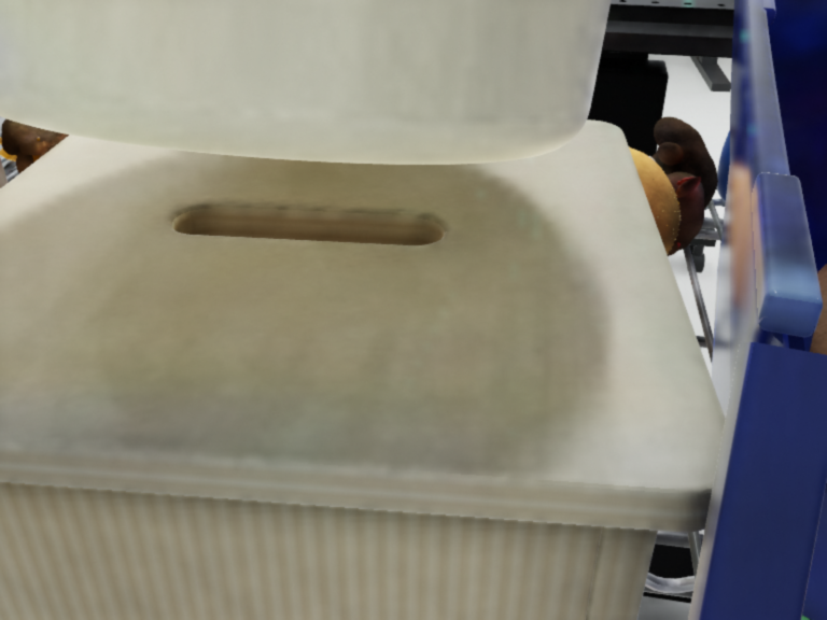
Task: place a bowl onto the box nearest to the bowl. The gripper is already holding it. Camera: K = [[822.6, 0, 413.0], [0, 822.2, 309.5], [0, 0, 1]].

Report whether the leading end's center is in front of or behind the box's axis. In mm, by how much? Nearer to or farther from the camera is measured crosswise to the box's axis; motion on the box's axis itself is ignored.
Behind, 1.4 mm
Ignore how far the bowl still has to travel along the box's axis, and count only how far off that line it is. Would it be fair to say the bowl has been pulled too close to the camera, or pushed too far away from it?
pushed
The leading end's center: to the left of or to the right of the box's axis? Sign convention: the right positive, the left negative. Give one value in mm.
-3.1
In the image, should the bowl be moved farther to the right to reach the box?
Yes
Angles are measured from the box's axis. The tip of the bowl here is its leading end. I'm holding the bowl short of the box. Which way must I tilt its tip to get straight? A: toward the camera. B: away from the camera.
B
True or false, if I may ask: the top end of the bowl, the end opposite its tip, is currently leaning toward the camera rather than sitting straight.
False
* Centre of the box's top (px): (308, 221)
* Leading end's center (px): (286, 122)
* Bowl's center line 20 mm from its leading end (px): (290, 18)
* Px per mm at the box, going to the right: 4.6
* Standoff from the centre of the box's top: 21.9 mm
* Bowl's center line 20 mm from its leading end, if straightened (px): (278, 21)
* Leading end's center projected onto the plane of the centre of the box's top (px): (293, 219)
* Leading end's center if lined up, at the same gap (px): (301, 124)
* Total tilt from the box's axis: 14.4°
